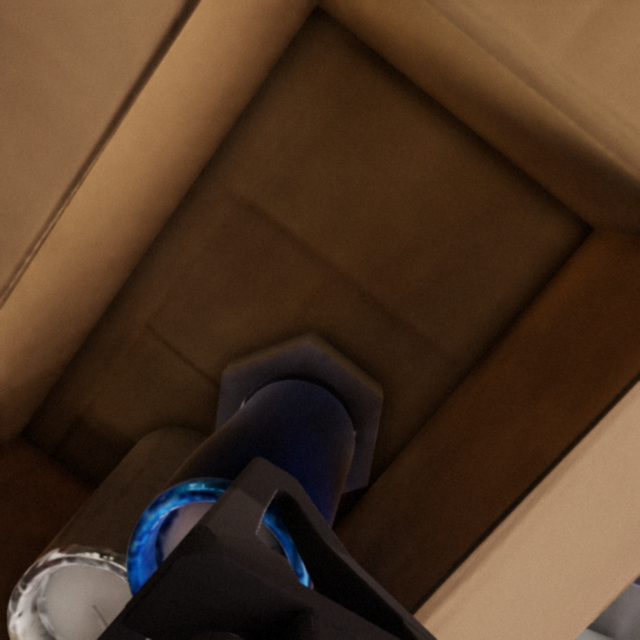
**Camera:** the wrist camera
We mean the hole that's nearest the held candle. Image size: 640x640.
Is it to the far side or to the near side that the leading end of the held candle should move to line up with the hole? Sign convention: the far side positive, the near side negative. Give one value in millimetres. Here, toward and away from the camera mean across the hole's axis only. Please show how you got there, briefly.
Leading end at (296, 436), hole at (295, 430)
Gap along the axis ≈ 7.6 mm
Pushed straight in, it lands at (298, 429)
Its miss has a component of 1.4 px to the near side
Scale that way ≈ 2.1 px/mm
Offset = 1.4 / 2.1 = 0.7 mm
So: 0.7

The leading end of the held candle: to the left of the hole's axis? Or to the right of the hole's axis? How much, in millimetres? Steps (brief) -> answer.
Leading end at (296, 436), hole at (295, 430)
Gap along the axis ≈ 7.6 mm
Pushed straight in, it lands at (298, 429)
Its miss has a component of 2.3 px right
Scale that way ≈ 2.24 px/mm
Offset = 2.3 / 2.24 = 1.0 mm
So: 1.0 mm right

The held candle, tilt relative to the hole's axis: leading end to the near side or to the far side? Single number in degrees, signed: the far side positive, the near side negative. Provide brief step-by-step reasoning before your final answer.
Leading end at (296, 436)
30 mm back along its center line: (280, 463)
If it were straight, that would be at (288, 466)
The difference has a component of 0.9 px to the near side
At about 2.39 px/mm, that's 0.9 / 2.39 = 0.4 mm
Its back end leans asin(0.4 / 30) = 1° that way, so its leading end points to the far side
So: 1

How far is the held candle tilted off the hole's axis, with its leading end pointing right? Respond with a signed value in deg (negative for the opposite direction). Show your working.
Leading end at (296, 436)
30 mm back along its center line: (280, 463)
If it were straight, that would be at (288, 466)
The difference has a component of 7.9 px left
At about 2.58 px/mm, that's 7.9 / 2.58 = 3.1 mm
Its back end leans asin(3.1 / 30) = 6° that way, so its leading end points right
So: 6

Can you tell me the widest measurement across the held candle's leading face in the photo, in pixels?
118

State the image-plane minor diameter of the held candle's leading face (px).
109

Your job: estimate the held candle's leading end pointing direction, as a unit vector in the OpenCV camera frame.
[0.16, -0.17, 0.97]

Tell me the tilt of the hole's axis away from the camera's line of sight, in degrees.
23
